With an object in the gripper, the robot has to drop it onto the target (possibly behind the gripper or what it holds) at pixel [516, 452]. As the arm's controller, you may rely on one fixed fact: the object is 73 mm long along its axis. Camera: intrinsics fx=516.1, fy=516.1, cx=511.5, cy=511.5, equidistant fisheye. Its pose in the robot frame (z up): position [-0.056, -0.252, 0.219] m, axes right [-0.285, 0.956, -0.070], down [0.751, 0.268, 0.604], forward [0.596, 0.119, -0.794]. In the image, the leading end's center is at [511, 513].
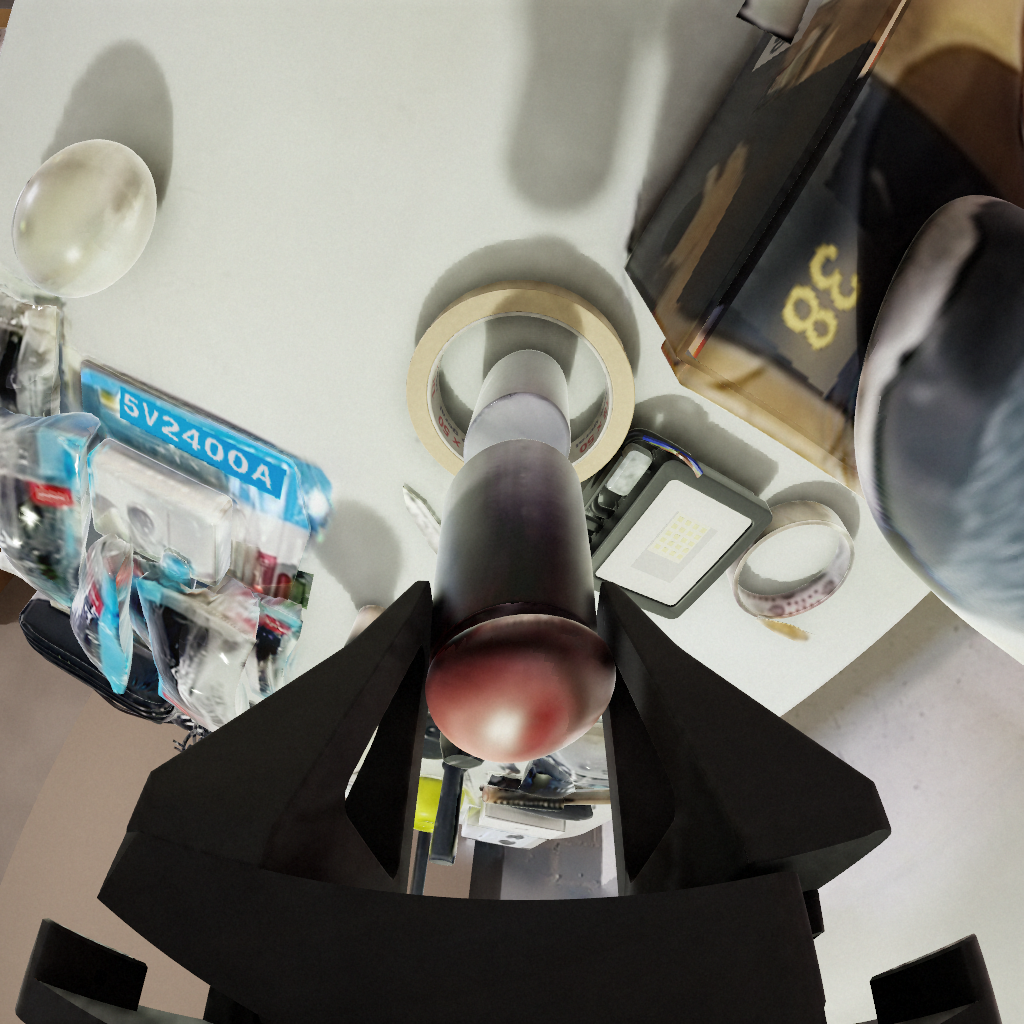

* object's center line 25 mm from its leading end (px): [511, 568]
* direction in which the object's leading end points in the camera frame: [0.00, -0.56, 0.83]
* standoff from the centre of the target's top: 46 mm
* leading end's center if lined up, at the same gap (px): [506, 530]
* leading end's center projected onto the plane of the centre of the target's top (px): [520, 437]
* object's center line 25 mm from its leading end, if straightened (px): [504, 572]
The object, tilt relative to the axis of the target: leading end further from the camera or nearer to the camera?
further
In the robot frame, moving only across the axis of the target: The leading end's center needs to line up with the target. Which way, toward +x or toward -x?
+x
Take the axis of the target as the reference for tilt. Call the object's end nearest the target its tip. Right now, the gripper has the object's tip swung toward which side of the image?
Left
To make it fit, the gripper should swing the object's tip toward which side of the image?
Right
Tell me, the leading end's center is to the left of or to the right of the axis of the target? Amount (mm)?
right, 1 mm
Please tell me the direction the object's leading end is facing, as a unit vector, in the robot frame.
[0.08, -0.05, -1.00]
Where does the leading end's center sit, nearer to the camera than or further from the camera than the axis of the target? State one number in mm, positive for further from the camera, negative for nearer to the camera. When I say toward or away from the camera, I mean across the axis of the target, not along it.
-7
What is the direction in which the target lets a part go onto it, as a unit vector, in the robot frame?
[0.00, 0.00, -1.00]
